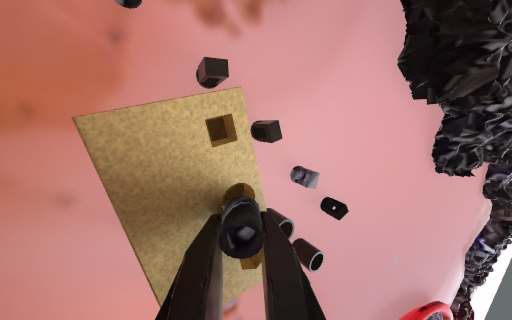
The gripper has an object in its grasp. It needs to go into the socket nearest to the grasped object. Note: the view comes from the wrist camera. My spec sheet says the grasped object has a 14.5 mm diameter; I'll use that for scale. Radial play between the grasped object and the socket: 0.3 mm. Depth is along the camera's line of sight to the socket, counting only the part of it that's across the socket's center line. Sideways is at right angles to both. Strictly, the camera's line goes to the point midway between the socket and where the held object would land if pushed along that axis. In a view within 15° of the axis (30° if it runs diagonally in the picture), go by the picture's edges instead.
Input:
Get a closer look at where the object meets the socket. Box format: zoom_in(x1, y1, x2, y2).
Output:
zoom_in(200, 160, 300, 260)
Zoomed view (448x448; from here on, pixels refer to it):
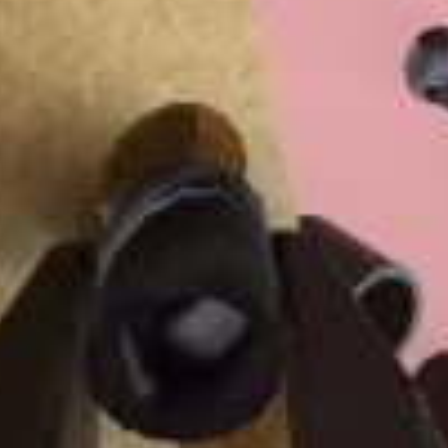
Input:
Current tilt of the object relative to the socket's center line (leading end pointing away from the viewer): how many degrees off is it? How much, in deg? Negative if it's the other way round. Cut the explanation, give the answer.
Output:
10
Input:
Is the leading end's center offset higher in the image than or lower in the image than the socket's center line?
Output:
lower
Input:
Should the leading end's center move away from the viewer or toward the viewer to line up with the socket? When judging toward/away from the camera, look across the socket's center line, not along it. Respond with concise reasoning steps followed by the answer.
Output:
Leading end at [188, 213], socket at [175, 179]
Gap along the axis ≈ 2.7 mm
Pushed straight in, it lands at [177, 202]
Its miss has a component of 16.6 px away from the viewer
Scale that way ≈ 8.86 px/mm
Offset = 16.6 / 8.86 = 1.9 mm
Answer: toward
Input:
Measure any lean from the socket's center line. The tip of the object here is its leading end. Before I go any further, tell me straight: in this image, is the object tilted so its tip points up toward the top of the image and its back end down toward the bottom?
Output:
Yes
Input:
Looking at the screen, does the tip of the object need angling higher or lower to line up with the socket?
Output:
Lower
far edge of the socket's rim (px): [223, 226]
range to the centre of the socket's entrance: 8.9 cm
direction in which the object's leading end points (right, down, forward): [-0.05, -0.33, 0.94]
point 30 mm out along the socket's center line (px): [349, 341]
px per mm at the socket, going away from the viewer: 8.9
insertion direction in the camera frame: [-0.46, -0.19, 0.87]
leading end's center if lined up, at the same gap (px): [186, 190]
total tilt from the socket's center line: 25 degrees
